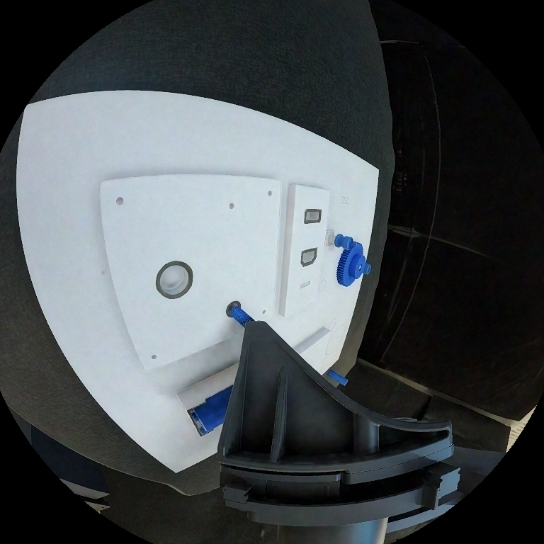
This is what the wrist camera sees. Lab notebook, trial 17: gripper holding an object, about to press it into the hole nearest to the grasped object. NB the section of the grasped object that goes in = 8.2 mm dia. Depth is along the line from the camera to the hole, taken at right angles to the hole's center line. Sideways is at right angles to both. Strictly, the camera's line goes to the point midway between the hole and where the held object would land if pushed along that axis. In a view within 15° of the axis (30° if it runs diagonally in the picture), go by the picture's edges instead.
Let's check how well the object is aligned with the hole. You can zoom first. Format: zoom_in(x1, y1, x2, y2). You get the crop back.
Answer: zoom_in(210, 270, 310, 370)
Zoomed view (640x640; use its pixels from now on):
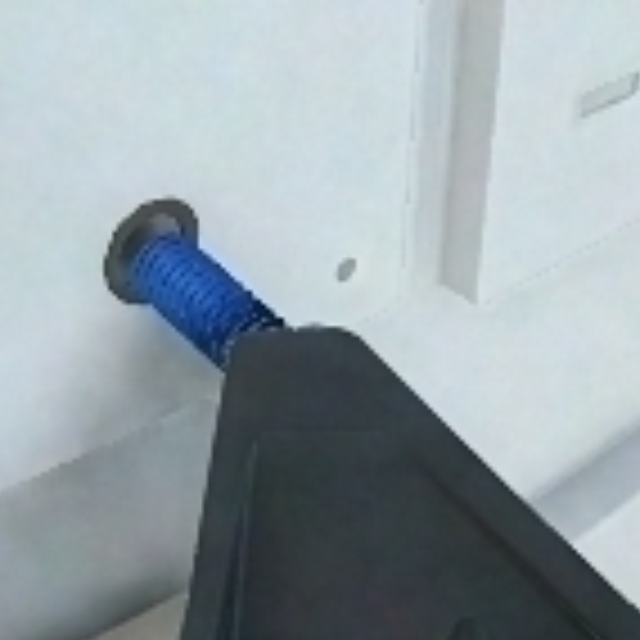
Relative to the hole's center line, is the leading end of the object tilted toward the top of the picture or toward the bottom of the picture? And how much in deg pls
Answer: 3° up
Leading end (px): [159, 261]
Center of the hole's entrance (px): [152, 252]
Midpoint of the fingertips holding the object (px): [316, 358]
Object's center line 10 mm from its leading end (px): [218, 315]
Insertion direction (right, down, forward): [-0.68, -0.31, 0.66]
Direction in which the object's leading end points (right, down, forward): [-0.71, -0.45, 0.54]
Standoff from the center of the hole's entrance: 2 mm
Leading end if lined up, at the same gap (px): [161, 259]
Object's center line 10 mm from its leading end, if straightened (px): [213, 305]
